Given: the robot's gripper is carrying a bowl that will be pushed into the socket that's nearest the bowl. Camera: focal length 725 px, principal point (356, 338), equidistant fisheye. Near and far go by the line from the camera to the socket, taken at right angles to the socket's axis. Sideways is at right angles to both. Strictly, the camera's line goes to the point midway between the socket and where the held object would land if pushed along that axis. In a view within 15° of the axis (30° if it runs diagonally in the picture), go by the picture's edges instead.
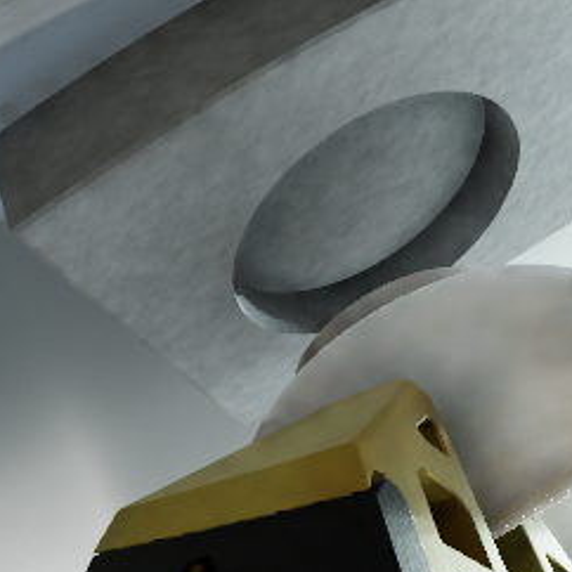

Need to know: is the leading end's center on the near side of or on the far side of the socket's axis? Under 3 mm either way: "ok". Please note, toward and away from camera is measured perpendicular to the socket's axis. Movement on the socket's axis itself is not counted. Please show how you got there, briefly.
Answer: Leading end at (397, 344), socket at (385, 226)
Gap along the axis ≈ 35.5 mm
Pushed straight in, it lands at (322, 233)
Its miss has a component of 30.1 px to the near side
Scale that way ≈ 2.16 px/mm
Offset = 30.1 / 2.16 = 13.9 mm
Final answer: Near side
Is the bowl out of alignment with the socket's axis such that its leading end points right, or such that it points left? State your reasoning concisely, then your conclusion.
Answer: Leading end at (397, 344)
30 mm back along its center line: (463, 457)
If it were straight, that would be at (470, 455)
The difference has a component of 6.9 px left
At about 4.88 px/mm, that's 6.9 / 4.88 = 1.4 mm
Its tail end leans asin(1.4 / 30) = 3° that way, so its leading end points right
Final answer: Right
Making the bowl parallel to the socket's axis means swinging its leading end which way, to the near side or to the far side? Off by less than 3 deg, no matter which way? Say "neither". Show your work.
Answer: Leading end at (397, 344)
30 mm back along its center line: (463, 457)
If it were straight, that would be at (470, 455)
The difference has a component of 2.3 px to the near side
At about 1.13 px/mm, that's 2.3 / 1.13 = 2.0 mm
Its tail end leans asin(2.0 / 30) = 4° that way, so its leading end points to the far side
Final answer: Near side
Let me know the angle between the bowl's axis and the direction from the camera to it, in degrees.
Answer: 63
